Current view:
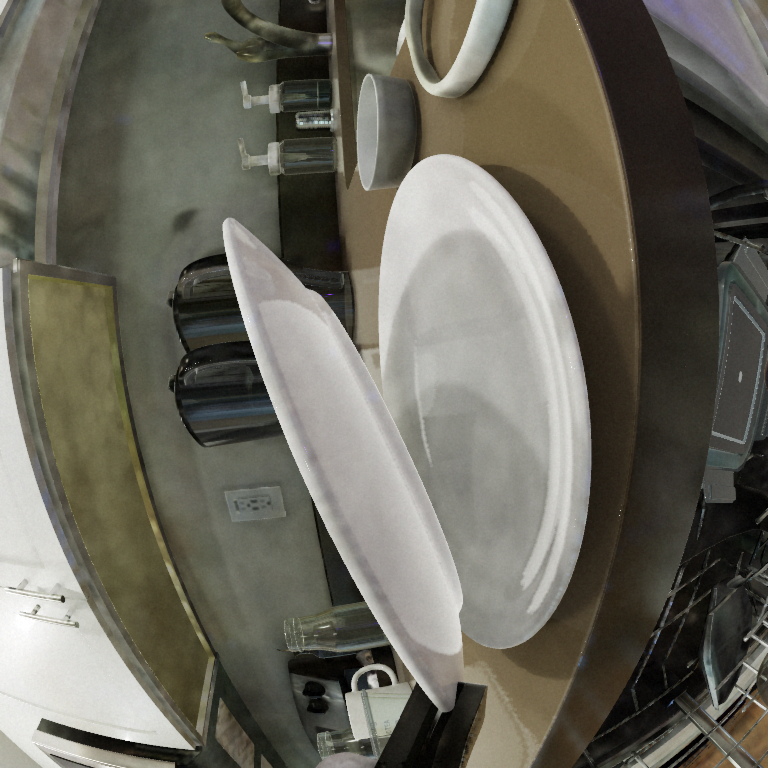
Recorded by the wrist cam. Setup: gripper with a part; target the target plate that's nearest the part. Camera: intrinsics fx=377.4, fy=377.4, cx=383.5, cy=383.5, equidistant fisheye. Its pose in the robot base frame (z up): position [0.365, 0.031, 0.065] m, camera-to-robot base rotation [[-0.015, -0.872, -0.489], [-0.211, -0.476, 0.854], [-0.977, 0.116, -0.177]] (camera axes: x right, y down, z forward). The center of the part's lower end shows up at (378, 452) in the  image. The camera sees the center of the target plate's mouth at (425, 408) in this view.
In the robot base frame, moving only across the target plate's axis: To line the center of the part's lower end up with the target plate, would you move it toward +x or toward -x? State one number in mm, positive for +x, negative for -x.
10

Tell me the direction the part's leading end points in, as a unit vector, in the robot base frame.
[0.24, 0.15, -0.96]

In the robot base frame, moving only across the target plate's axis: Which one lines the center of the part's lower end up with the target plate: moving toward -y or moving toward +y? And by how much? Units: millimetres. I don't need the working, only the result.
+y, 13 mm

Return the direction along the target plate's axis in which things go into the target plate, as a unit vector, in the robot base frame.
[0.00, 0.00, -1.00]

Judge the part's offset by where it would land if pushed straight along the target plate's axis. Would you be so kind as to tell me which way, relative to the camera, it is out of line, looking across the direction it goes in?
Toward the camera

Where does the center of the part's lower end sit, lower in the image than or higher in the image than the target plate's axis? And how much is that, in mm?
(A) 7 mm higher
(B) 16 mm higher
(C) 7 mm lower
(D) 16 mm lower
D

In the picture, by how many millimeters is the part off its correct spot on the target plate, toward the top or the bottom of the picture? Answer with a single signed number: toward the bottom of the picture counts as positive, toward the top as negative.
+16 mm

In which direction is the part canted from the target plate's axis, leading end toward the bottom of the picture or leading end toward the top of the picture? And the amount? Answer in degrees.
Up, 17°

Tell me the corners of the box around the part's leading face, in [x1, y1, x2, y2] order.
[311, 288, 465, 607]

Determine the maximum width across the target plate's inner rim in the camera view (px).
479 px

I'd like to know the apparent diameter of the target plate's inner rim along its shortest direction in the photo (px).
176 px

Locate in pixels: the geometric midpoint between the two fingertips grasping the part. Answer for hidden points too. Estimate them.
(454, 698)

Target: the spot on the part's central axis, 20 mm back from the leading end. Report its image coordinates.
(333, 473)

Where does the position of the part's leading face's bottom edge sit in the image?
(445, 592)

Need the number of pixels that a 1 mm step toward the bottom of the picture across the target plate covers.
2.3

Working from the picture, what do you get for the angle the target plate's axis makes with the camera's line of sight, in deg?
74°

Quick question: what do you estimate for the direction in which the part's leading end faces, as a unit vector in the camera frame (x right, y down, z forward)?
[0.90, -0.39, 0.18]

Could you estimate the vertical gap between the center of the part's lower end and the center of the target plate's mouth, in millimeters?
23 mm

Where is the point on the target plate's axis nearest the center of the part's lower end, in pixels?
(372, 415)

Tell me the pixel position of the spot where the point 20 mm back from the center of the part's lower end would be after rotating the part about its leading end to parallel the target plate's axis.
(329, 459)
